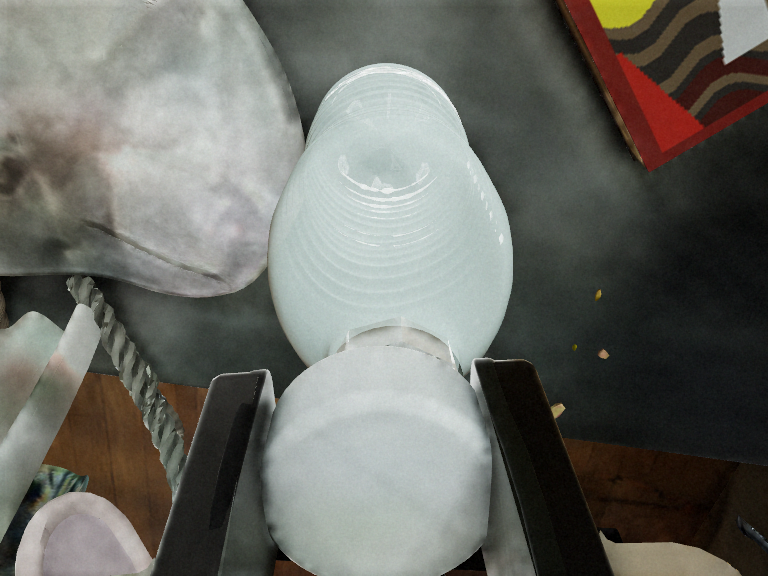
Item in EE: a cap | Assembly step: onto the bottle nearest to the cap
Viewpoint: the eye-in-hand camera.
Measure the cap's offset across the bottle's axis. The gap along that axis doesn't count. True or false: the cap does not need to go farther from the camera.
False
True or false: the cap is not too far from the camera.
True
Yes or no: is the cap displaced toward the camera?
Yes
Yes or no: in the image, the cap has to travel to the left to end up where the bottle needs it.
No
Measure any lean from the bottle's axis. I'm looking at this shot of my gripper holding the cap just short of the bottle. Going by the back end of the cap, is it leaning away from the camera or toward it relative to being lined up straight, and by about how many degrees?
Toward the camera, 4.0°
